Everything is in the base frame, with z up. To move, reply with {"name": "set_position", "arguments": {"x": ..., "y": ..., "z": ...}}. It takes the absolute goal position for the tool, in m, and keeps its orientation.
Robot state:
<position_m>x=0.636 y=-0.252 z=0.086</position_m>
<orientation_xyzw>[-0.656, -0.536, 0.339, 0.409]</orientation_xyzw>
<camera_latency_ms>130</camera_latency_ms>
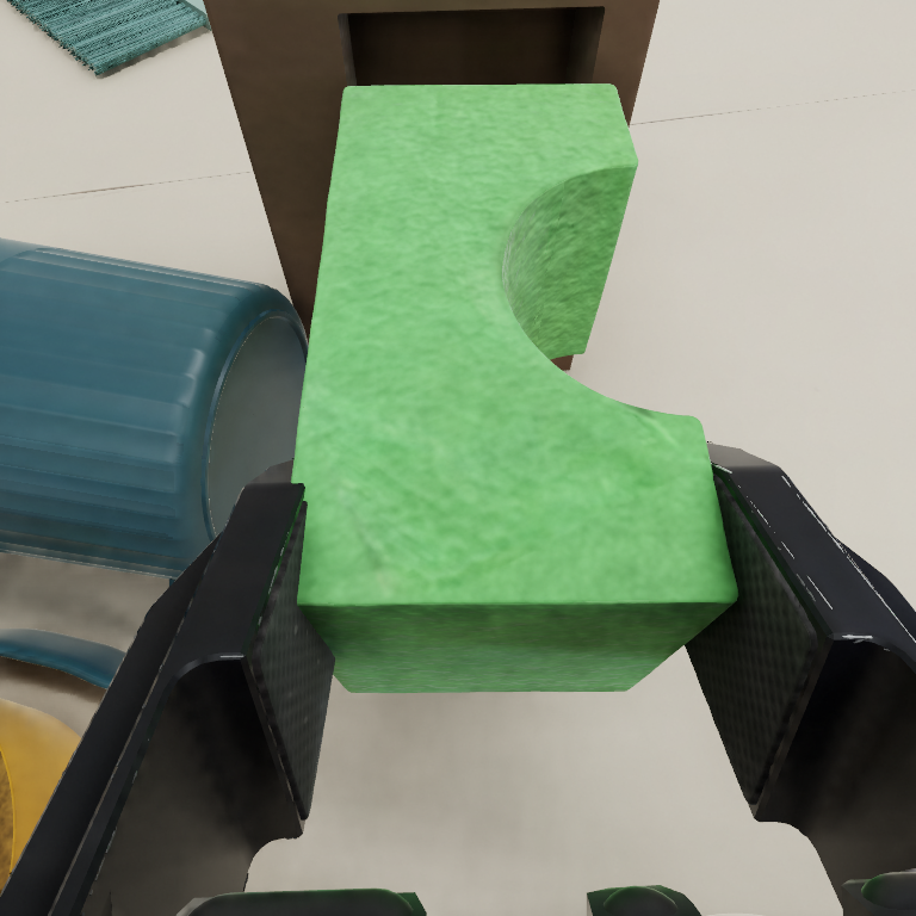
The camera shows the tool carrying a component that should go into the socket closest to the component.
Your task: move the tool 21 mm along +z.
{"name": "set_position", "arguments": {"x": 0.636, "y": -0.252, "z": 0.107}}

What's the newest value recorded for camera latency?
130 ms
